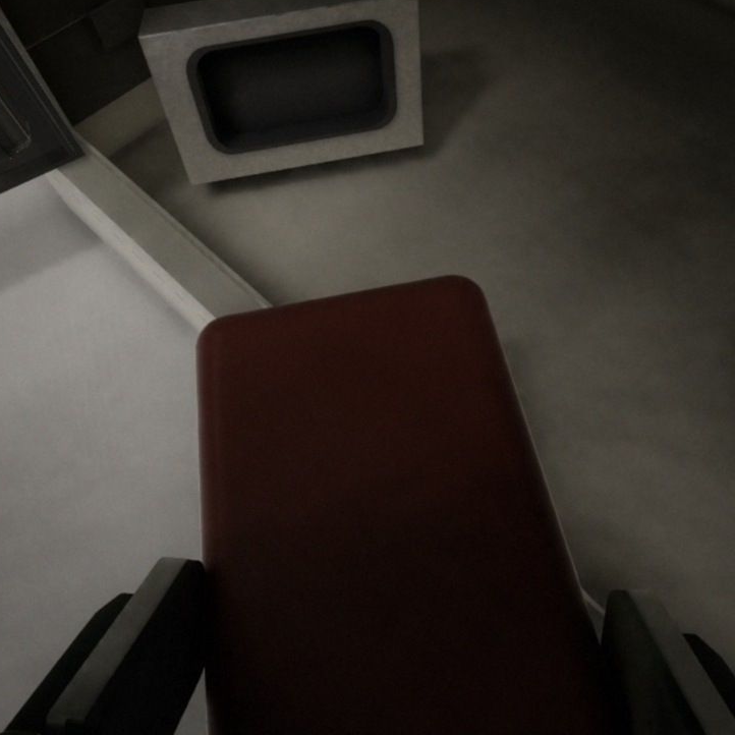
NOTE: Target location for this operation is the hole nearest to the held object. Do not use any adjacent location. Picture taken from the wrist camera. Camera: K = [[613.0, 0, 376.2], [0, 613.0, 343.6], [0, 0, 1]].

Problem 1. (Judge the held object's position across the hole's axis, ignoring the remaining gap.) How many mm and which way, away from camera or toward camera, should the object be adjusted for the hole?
4.5 mm toward the camera.
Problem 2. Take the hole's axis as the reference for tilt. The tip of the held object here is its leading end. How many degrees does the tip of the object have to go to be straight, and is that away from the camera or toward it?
13°, away from the camera
